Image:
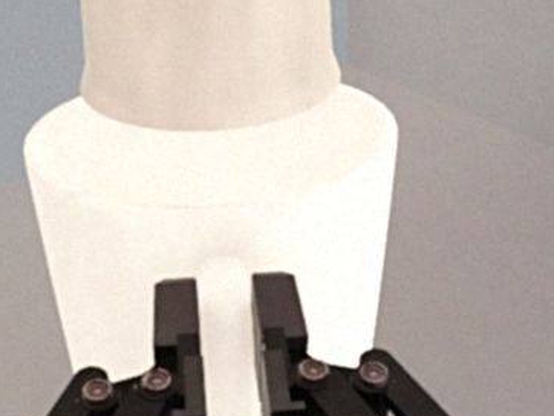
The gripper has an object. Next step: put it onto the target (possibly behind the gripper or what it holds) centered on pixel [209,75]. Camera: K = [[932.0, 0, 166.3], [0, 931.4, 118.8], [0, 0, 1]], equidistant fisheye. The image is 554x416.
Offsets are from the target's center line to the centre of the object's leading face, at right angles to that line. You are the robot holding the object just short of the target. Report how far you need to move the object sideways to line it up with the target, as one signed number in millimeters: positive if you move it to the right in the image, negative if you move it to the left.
+1 mm

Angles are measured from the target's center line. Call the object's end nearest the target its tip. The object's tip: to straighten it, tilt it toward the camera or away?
Toward, by 4°.

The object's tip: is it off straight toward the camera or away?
Away, by 4°.

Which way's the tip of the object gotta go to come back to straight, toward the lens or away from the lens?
Toward
